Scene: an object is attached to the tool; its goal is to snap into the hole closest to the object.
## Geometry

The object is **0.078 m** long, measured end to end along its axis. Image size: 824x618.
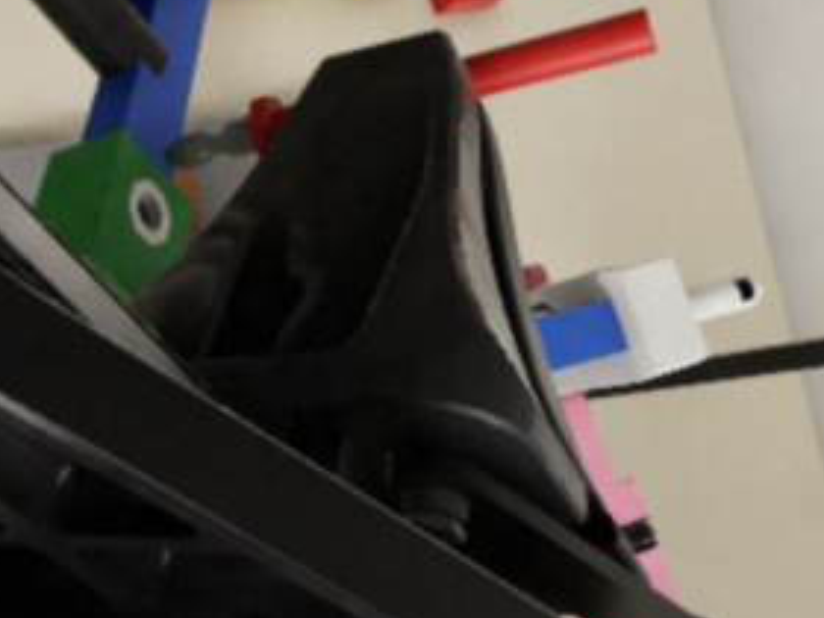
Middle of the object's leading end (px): [168, 157]
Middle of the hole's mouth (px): [149, 212]
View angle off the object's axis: 60 degrees
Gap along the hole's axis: 3.2 mm
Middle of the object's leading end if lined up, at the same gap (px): [165, 207]
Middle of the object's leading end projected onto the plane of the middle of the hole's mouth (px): [153, 162]
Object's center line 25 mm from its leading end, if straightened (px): [295, 118]
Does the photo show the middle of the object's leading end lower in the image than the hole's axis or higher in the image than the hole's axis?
Higher
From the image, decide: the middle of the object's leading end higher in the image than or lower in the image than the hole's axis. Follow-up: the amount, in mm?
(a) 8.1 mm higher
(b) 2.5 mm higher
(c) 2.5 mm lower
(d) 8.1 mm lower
a
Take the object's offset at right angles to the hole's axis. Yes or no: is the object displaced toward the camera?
No
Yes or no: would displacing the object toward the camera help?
Yes
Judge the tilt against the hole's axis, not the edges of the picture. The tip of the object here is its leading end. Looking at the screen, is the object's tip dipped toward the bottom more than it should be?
No
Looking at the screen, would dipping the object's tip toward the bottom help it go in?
Yes
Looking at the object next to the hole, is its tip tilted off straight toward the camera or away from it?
Its tip is tilted off toward the camera.
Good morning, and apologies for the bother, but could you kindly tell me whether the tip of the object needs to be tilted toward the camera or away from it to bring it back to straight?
Away
